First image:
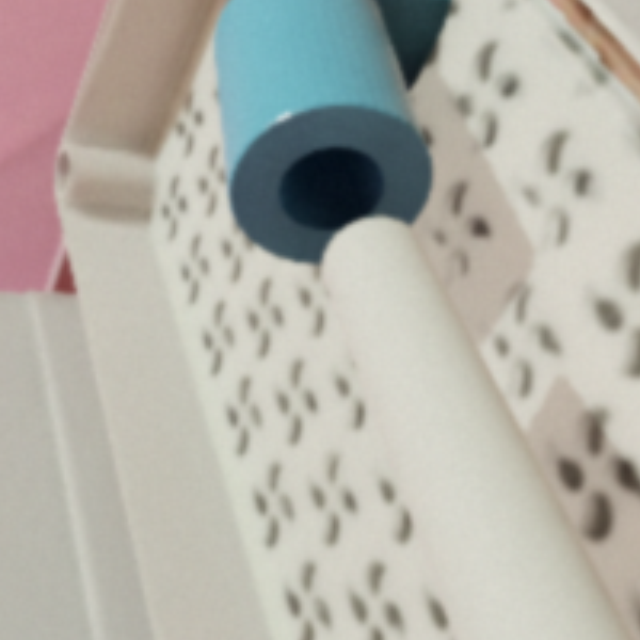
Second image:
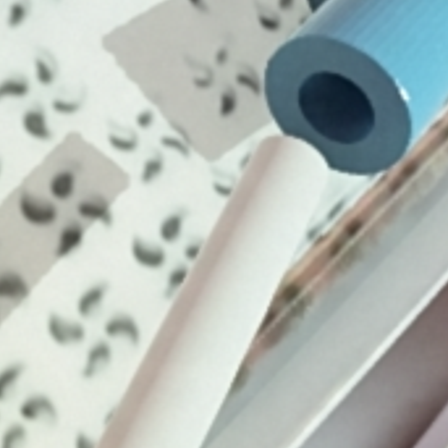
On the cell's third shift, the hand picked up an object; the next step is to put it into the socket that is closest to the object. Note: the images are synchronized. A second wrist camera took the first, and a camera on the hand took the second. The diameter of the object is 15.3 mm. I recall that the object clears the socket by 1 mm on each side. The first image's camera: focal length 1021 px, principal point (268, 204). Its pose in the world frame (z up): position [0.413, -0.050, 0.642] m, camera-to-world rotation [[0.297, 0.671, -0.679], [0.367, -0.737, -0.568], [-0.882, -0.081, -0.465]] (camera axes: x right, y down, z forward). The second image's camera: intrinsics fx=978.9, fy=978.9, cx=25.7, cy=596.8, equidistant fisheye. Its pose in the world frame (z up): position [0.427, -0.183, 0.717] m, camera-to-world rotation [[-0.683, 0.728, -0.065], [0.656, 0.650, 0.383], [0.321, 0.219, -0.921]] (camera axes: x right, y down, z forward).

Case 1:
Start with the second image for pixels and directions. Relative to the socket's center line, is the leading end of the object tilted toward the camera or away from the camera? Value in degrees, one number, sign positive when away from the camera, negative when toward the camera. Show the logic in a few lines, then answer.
If it were straight, the object would be seen about 45° from end-on
It's seen about 49° from end-on
Its back end leans 49 - 45 = 4° away from the camera, so its leading end points toward the camera
Answer: -4

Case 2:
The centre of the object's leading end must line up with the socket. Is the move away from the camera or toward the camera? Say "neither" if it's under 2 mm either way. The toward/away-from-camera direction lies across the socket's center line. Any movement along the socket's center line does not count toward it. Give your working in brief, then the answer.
The second image: leading end at (291, 164), socket at (335, 108)
The first image: leading end at (372, 261), socket at (331, 189)
Let g be the gap along the axis, d the offset away from the second image's camera, and s the offset to the right in the second image
s ≈ 0.6 mm
In the second image it looks 14.4 mm out along the axis: 0.65 g + 0.76 d = 14.4
In the first image it looks 3.7 mm across the axis (right is positive): 0.97 d + 0.25 s = 3.7
Solving: g = 17.9 mm, d = 3.7 mm
Answer: toward

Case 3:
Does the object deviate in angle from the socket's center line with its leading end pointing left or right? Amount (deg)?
left, 10°
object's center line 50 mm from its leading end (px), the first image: (484, 509)
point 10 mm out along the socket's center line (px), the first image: (340, 230)
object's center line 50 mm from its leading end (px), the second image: (192, 359)
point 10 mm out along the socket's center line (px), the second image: (315, 132)
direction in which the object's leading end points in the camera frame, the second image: [0.46, -0.87, 0.20]
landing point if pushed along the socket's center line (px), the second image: (329, 119)
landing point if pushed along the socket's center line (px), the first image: (353, 186)
